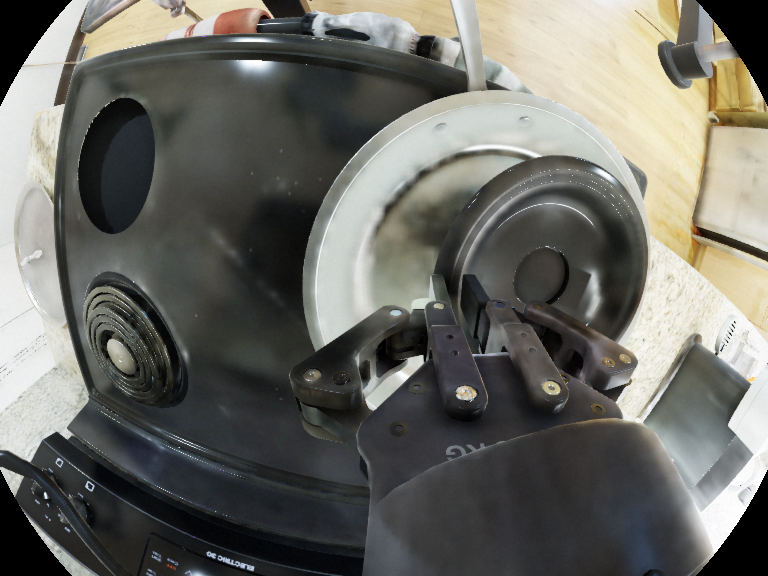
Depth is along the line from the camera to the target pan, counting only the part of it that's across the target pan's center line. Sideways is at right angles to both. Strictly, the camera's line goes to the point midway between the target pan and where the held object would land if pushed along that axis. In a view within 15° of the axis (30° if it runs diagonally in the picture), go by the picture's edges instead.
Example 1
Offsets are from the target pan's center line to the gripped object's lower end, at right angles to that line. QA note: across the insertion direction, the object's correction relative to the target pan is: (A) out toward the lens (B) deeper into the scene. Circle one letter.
A
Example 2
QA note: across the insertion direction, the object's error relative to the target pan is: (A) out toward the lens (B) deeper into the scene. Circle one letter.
B
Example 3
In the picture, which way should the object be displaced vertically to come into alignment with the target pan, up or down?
Down
